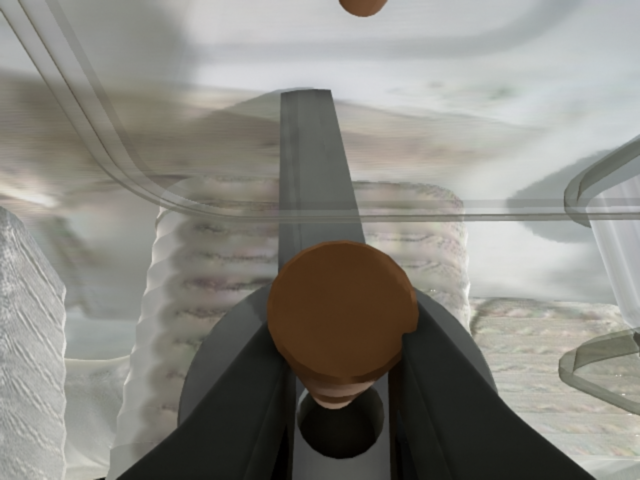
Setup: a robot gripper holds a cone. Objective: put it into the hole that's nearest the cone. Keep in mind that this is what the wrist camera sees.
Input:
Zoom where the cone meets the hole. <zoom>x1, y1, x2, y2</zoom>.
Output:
<zoom>150, 200, 430, 480</zoom>
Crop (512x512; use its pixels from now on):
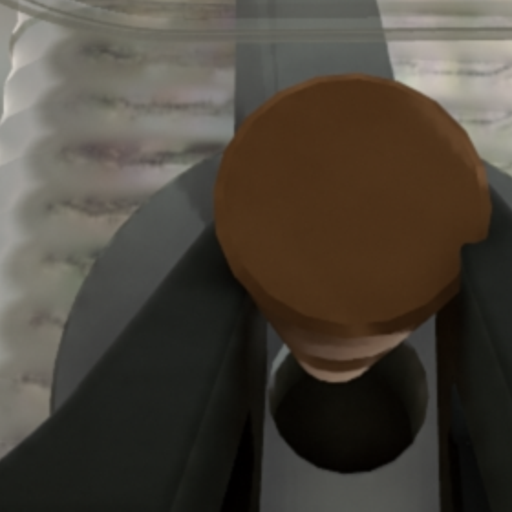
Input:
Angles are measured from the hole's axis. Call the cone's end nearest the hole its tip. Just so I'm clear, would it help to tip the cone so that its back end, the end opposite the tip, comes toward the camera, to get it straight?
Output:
No
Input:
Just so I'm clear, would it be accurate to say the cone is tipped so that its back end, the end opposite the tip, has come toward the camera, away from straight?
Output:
Yes
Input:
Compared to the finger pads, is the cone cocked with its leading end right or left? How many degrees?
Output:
left, 1.9°
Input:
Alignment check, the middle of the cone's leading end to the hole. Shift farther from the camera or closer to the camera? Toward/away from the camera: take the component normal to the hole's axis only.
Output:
closer
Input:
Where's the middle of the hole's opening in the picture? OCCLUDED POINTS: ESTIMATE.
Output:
(348, 391)
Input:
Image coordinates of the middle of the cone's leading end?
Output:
(334, 341)
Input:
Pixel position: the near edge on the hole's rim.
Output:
(338, 473)
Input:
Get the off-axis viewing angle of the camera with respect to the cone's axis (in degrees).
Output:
12.8°
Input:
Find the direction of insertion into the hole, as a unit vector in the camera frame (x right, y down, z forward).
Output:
[-0.01, 0.46, 0.89]
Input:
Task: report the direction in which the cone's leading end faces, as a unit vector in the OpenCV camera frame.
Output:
[-0.01, 0.41, 0.91]
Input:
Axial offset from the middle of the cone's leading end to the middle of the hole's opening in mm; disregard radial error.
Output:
Hard to tell from nearly end-on: about 0 to 4 mm. A look from the side would help.
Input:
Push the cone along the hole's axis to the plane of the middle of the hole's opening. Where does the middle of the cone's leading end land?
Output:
(334, 343)
